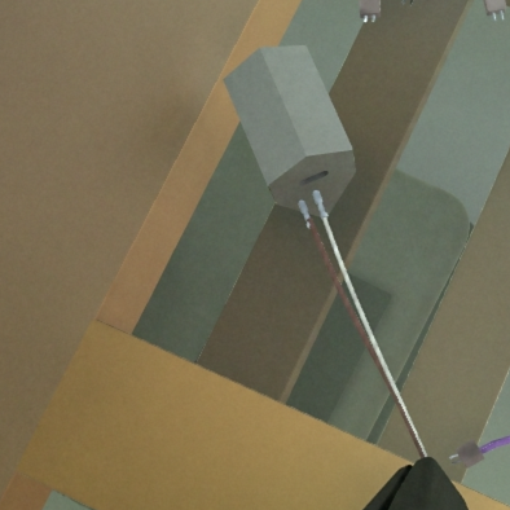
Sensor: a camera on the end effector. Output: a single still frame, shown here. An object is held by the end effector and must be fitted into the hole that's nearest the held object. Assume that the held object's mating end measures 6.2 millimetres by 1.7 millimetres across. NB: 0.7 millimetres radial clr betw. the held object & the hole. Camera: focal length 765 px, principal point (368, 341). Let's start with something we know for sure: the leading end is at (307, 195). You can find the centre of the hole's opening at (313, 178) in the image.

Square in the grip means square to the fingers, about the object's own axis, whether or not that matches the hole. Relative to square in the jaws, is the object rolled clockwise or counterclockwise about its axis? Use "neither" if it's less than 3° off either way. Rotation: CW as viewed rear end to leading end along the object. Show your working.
Across its leading end, its midline runs from (298, 203) to (316, 188)
Square in the fingers, that would run from (297, 202) to (318, 189)
So it's rolled about 10° counterclockwise
Answer: counterclockwise
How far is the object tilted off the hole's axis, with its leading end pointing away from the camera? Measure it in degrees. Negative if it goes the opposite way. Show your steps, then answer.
Leading end at (307, 195)
50 mm back along its center line: (387, 384)
If it were straight, that would be at (390, 387)
The difference has a component of 3.0 px toward the camera
At about 0.63 px/mm, that's 3.0 / 0.63 = 4.8 mm
Its rear end leans asin(4.8 / 50) = 6° that way, so its leading end points away from the camera
Answer: +6
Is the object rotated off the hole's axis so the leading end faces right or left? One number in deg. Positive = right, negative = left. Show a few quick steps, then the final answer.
Leading end at (307, 195)
50 mm back along its center line: (387, 384)
If it were straight, that would be at (390, 387)
The difference has a component of 1.3 px left
At about 4.52 px/mm, that's 1.3 / 4.52 = 0.3 mm
Its rear end leans asin(0.3 / 50) = 0° that way
Answer: 0
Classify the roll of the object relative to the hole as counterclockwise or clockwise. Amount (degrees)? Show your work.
Across its leading end, its midline runs from (298, 203) to (316, 188)
Matched to the hole, that would run from (295, 200) to (319, 190)
So it's rolled about 31° counterclockwise
Answer: counterclockwise, 31°
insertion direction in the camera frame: [-0.39, -0.90, 0.20]
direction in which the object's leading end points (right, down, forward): [-0.37, -0.88, 0.29]
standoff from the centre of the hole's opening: 3.5 mm
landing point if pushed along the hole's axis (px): (302, 183)
